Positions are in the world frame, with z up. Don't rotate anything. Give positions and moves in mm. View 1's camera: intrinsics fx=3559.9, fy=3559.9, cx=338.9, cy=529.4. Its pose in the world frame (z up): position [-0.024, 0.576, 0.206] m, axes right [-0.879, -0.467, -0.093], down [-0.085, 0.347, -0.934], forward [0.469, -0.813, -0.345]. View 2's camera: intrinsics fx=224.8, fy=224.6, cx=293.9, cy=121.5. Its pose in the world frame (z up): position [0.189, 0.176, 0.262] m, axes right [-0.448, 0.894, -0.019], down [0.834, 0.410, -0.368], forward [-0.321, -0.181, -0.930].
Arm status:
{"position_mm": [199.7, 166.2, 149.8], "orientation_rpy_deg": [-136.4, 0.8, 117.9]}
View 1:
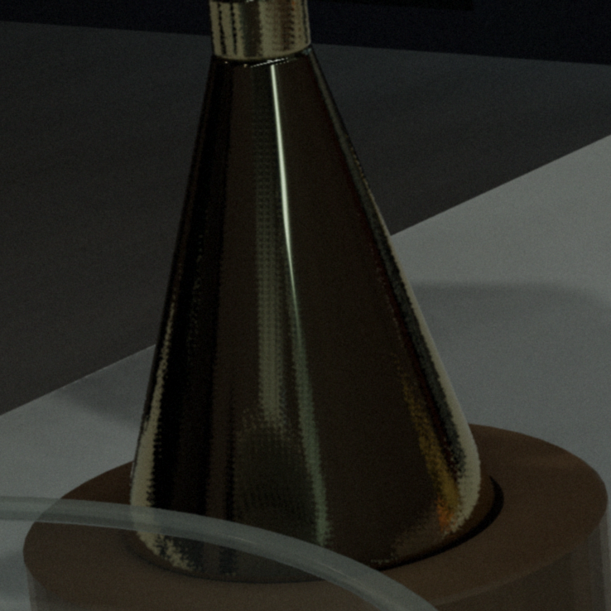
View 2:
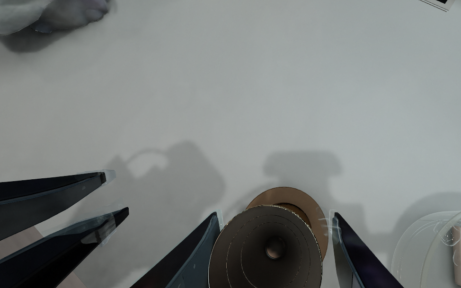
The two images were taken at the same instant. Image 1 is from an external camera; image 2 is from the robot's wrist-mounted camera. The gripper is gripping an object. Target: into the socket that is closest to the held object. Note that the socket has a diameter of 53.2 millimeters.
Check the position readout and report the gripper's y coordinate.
166.2 mm
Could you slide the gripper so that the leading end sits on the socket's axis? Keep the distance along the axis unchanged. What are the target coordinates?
[199.1, 165.5, 149.8]
